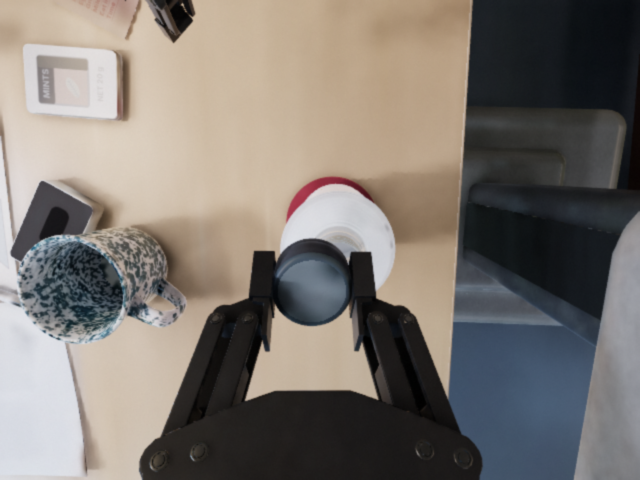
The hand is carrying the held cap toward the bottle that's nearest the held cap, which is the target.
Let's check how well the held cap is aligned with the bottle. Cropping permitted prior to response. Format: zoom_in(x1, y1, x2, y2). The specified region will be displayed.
zoom_in(260, 180, 430, 350)
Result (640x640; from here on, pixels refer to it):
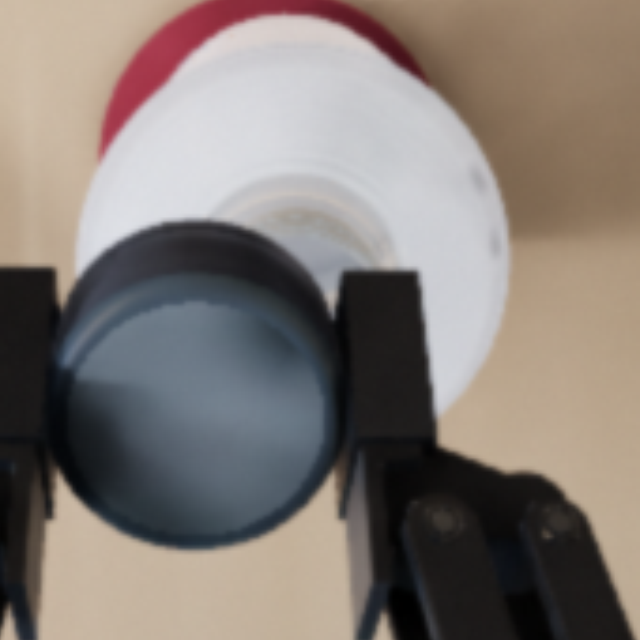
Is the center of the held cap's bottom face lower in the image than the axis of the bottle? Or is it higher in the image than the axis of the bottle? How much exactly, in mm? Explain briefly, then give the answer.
Leading end at [195, 350], bottle at [295, 322]
Gap along the axis ≈ 25.0 mm
Pushed straight on, it lands at [206, 299]
Its miss has a component of 22.1 px toward the top of the picture
Scale that way ≈ 7.64 px/mm
Offset = 22.1 / 7.64 = 2.9 mm
Answer: Higher, 2.9 mm
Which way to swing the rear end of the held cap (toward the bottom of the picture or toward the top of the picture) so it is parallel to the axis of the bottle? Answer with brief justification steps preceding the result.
Leading end at [195, 350]
10 mm back along its center line: [195, 389]
If it were straight, that would be at [190, 376]
The difference has a component of 13.4 px toward the bottom of the picture
At about 9.37 px/mm, that's 13.4 / 9.37 = 1.4 mm
Its rear end leans asin(1.4 / 10) = 8° that way, so its leading end points toward the top of the picture
Answer: Up
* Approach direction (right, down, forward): [0.04, -0.18, 0.98]
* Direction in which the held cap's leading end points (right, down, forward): [-0.02, -0.31, 0.95]
